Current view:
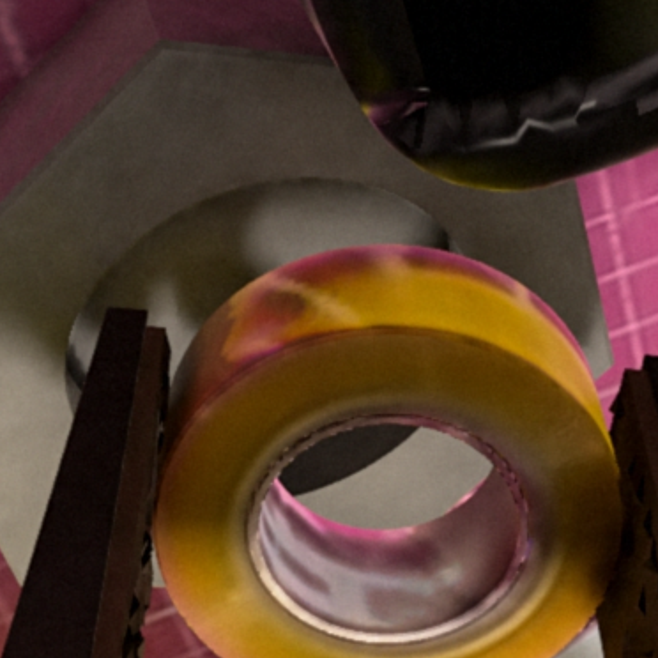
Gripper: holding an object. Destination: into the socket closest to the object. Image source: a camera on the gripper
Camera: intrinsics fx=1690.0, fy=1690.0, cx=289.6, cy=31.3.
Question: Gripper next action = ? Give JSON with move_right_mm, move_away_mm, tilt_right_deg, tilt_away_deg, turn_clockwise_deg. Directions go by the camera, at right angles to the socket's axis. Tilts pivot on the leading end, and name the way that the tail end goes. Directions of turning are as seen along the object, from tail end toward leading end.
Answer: {"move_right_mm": -7.7, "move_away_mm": 1.1, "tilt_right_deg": 11, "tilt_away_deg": 12, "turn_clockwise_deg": 0}
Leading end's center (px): (381,432)
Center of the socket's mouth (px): (275,350)
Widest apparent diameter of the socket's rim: 421 px
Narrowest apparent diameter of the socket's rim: 310 px
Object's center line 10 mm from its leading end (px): (385,493)
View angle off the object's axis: 36°
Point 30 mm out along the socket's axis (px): (343,553)
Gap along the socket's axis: 18 mm
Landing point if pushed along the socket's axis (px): (337,319)
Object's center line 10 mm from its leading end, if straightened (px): (409,503)
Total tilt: 16°
